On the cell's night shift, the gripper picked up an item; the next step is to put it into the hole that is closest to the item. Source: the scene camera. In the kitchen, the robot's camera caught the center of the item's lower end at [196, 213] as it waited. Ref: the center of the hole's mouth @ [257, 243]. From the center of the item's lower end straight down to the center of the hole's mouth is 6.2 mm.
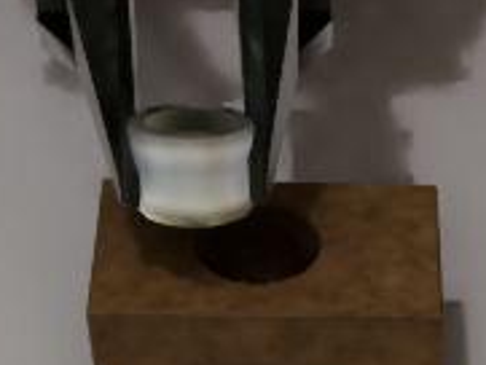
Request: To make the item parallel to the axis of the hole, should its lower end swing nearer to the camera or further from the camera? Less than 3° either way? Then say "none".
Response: further

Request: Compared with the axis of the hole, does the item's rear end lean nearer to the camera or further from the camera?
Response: further
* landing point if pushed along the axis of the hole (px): [200, 253]
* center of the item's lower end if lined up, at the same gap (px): [255, 203]
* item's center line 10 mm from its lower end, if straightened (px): [190, 145]
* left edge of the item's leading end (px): [136, 214]
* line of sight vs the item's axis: 72°
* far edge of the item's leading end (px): [195, 195]
